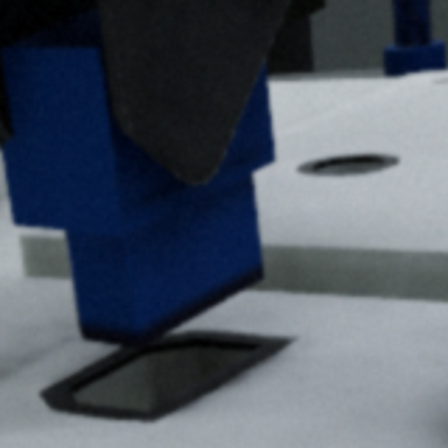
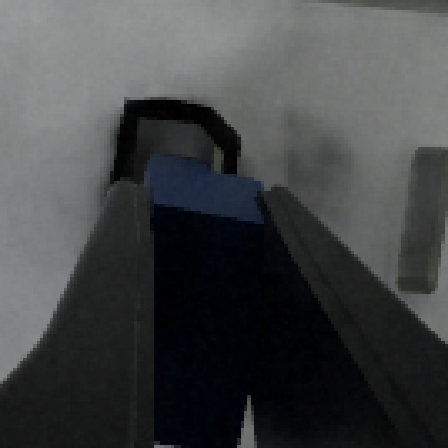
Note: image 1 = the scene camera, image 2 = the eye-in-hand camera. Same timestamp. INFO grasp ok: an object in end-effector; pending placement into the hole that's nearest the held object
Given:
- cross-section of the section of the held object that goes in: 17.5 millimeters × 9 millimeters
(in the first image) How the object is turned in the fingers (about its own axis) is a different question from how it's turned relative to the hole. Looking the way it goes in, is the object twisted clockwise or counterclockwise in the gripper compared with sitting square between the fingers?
It's twisted clockwise in the gripper.
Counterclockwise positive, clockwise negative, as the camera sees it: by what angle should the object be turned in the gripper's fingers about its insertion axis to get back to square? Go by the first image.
8°
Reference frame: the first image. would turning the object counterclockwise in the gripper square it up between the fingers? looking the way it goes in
yes
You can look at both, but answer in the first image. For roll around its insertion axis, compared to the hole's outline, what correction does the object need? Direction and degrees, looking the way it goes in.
Counterclockwise 5°
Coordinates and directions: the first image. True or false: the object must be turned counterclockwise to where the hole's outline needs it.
True
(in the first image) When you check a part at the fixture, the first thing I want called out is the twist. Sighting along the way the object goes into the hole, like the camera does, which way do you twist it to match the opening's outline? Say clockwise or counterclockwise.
counterclockwise
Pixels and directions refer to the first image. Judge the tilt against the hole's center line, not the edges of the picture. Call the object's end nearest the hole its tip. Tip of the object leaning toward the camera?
No
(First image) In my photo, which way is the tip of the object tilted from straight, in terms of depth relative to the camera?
Away from the camera
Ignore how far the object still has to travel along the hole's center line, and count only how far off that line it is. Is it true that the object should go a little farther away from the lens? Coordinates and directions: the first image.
No
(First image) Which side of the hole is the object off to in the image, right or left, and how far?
Right, 1 mm
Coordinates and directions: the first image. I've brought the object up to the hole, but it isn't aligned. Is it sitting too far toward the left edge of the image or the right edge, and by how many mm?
The right edge, 1 mm
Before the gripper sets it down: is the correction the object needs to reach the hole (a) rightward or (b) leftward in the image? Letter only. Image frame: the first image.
b
